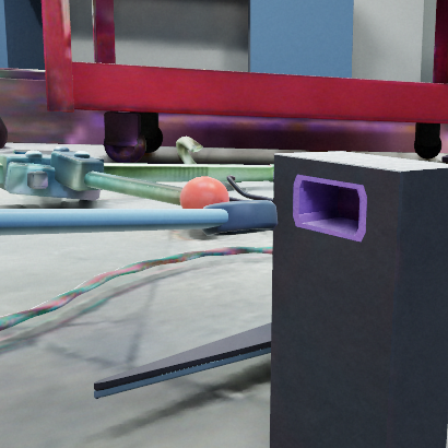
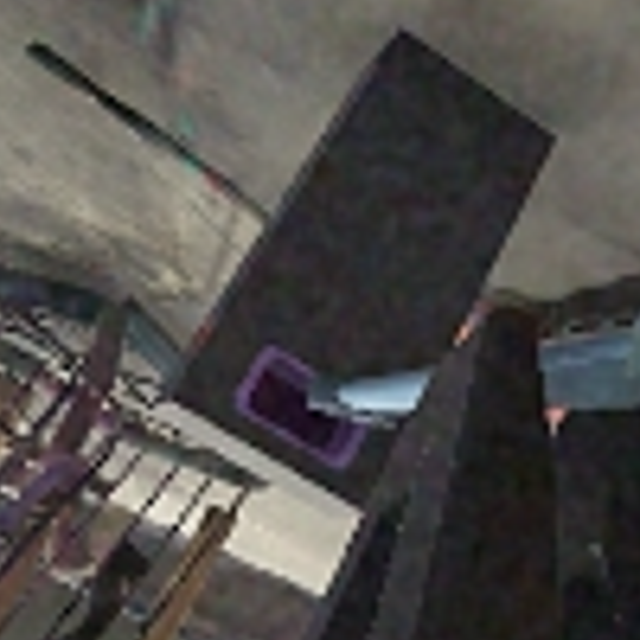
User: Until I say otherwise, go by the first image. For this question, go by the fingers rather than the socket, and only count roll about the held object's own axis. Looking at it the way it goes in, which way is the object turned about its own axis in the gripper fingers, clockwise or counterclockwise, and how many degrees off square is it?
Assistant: 5° counterclockwise

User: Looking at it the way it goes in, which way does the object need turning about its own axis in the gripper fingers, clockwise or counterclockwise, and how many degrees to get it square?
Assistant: 5° clockwise

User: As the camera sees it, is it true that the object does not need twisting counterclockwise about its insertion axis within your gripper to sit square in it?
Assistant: Yes

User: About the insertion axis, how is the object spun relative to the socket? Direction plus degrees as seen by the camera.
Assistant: CCW 16°

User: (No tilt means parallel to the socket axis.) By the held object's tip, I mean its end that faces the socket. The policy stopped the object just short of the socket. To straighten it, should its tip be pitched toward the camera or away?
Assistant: Its tip should be pitched toward the camera.

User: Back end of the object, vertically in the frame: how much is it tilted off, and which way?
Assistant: 5°, up

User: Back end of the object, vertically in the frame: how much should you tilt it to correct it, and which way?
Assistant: 5°, down

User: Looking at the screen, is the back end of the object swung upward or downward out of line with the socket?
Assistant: upward

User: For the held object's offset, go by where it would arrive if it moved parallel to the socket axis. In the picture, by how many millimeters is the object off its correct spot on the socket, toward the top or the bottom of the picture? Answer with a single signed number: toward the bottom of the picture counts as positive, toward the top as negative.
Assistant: +0.6 mm

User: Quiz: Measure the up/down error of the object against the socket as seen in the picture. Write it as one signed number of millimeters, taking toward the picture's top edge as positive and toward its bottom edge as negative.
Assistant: -0.6 mm

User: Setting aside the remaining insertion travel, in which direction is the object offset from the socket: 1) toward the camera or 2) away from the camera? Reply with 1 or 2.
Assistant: 2

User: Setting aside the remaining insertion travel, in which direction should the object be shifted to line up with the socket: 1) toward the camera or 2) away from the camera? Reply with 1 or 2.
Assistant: 1

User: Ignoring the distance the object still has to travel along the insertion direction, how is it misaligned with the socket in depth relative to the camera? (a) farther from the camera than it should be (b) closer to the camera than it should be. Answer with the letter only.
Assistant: a
